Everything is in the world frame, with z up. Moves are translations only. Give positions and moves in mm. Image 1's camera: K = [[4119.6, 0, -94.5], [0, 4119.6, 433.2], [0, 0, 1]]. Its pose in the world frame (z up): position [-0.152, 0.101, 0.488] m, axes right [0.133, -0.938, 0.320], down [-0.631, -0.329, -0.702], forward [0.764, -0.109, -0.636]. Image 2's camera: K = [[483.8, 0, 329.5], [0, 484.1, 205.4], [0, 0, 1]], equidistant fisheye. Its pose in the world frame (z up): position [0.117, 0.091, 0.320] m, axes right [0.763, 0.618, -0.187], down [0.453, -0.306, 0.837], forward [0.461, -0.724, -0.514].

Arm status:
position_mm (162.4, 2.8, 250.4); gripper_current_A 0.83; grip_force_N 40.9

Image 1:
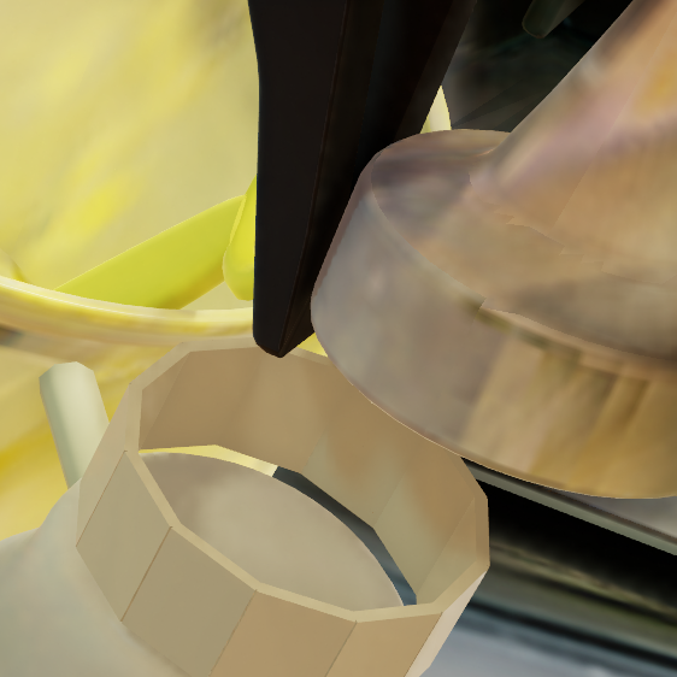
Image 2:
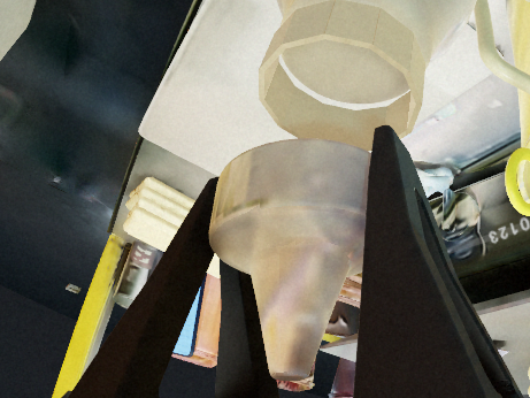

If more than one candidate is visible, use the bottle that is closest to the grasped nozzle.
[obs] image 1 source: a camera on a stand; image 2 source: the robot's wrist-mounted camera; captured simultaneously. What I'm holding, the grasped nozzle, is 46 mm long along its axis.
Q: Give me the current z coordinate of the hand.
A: 250.4 mm
